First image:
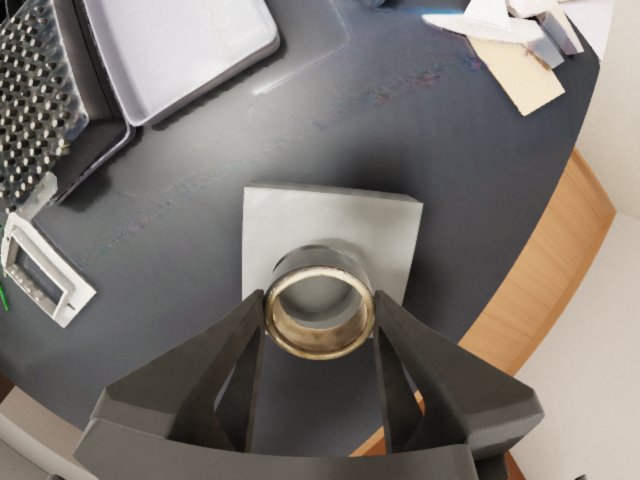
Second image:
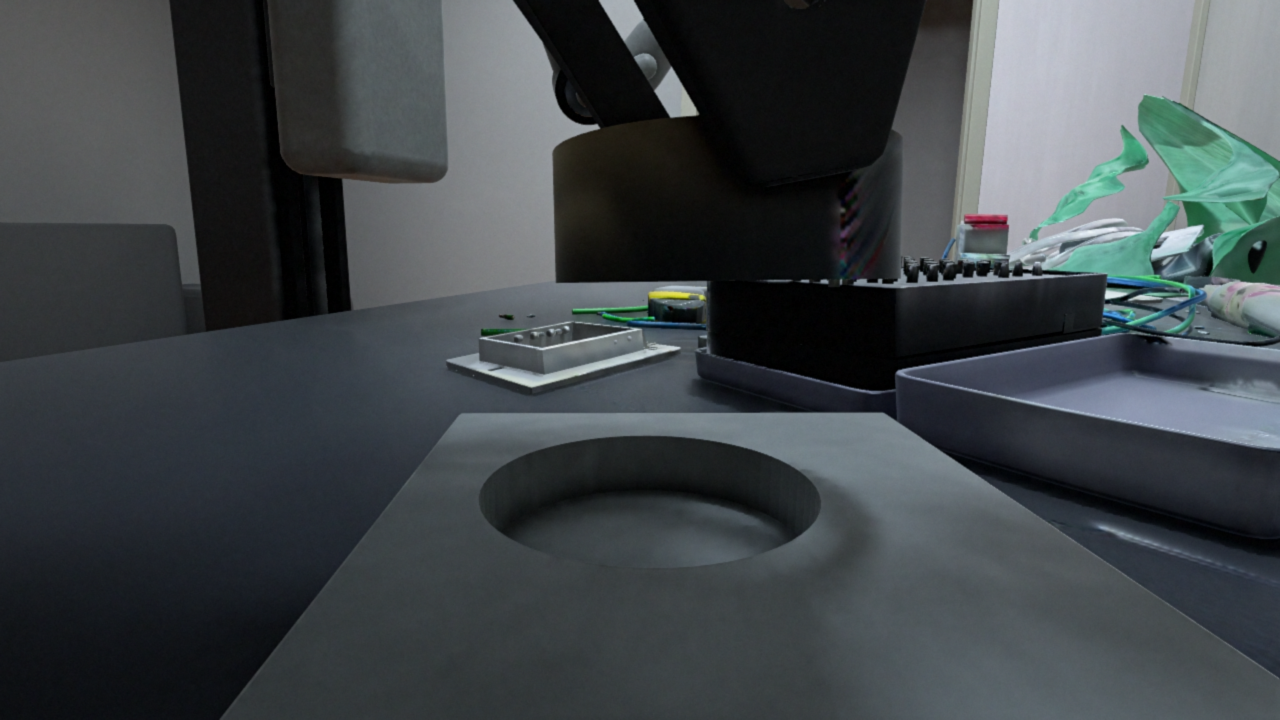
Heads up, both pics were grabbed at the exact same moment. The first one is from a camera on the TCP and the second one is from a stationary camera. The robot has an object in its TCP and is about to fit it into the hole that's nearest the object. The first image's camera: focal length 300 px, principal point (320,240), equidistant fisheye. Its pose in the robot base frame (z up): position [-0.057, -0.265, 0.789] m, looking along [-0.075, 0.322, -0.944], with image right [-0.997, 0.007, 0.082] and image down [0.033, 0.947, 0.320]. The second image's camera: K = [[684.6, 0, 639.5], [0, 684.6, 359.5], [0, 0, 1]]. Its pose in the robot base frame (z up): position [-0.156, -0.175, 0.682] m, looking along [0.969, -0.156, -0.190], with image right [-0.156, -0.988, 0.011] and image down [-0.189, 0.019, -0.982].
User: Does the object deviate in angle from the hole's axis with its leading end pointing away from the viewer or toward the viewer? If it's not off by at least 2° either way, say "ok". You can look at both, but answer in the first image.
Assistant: ok
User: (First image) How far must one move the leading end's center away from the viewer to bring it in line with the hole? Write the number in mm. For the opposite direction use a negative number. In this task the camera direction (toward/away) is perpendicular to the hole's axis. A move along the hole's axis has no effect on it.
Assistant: 9.5
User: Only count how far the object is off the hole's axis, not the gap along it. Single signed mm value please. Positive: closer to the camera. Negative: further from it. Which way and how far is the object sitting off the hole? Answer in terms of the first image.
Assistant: 9.5
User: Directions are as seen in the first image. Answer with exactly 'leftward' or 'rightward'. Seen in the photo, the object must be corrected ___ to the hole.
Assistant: leftward
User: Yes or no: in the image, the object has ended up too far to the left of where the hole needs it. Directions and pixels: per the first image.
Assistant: No
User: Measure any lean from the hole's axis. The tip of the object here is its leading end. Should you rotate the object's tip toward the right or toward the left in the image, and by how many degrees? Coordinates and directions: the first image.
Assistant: Toward the left, 5°
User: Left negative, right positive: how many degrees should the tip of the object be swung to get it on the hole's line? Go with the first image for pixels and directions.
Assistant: -5°
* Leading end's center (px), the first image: (319,296)
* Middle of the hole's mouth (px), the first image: (314,285)
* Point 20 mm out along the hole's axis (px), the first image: (317,304)
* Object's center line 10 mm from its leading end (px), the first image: (319,308)
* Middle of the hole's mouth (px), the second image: (650,485)
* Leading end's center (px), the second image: (724,280)
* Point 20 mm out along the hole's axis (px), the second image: (652,345)
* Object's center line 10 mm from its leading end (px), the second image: (724,205)
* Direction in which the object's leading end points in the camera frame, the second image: [0.01, 0.99, 0.11]
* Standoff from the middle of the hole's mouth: 28.7 mm
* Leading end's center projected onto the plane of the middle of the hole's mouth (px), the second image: (717,483)
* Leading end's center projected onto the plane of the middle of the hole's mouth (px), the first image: (315,269)
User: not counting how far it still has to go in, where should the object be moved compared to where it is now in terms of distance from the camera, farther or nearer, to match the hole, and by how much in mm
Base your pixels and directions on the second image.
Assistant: nearer, 1.9 mm
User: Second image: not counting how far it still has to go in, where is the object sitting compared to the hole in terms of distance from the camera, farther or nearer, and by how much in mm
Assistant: farther, 1.9 mm
